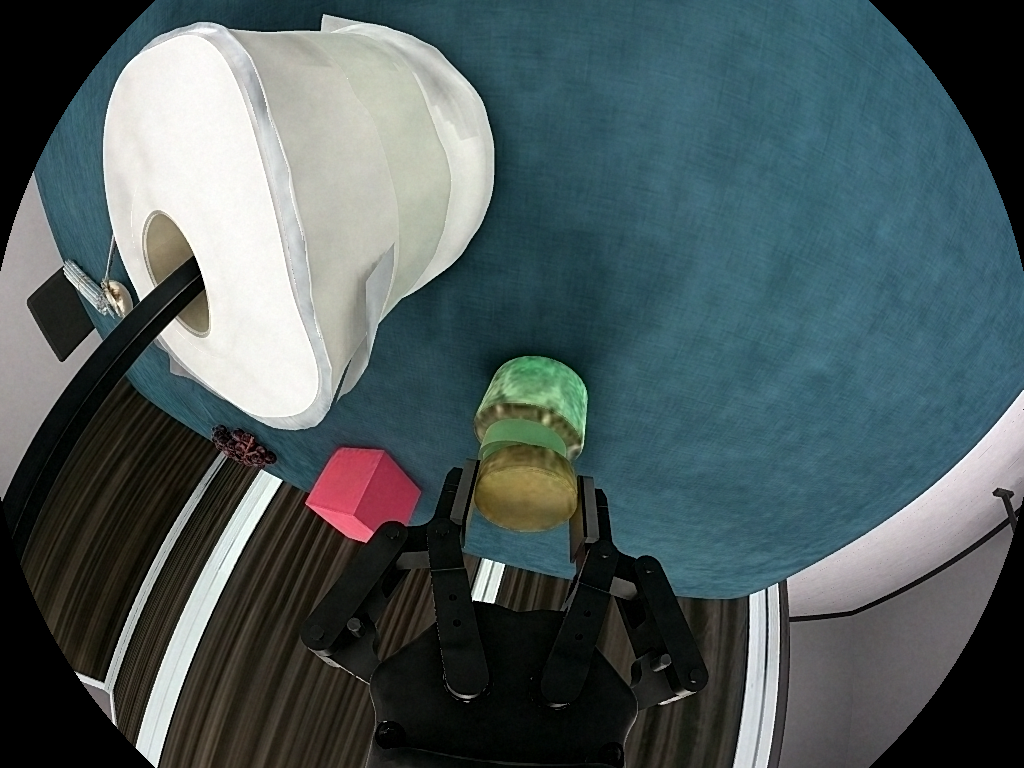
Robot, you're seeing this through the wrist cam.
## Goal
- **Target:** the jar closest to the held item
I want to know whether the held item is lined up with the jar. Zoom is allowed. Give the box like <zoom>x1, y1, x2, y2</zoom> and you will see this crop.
<zoom>420, 400, 600, 580</zoom>
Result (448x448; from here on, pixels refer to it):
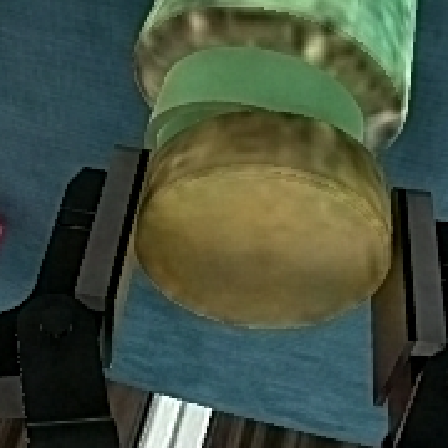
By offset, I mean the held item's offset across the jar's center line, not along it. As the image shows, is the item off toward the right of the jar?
Yes
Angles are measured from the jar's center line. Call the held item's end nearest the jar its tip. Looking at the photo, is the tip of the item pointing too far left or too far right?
It's pointing too far left.
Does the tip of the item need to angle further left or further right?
Further right
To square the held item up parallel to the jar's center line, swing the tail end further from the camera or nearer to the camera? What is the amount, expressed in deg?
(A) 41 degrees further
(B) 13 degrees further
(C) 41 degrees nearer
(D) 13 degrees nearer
B
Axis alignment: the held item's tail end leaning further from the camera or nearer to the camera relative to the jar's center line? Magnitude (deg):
Nearer, 13 degrees
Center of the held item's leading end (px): x=266, y=199
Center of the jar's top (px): x=247, y=166
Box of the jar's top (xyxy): [143, 101, 353, 220]
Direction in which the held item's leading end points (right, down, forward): [0.10, -0.54, 0.83]
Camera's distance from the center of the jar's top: 17.7 cm
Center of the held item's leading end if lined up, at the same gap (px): x=240, y=192
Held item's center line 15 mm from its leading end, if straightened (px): x=249, y=267
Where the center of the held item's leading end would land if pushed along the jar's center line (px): x=273, y=172
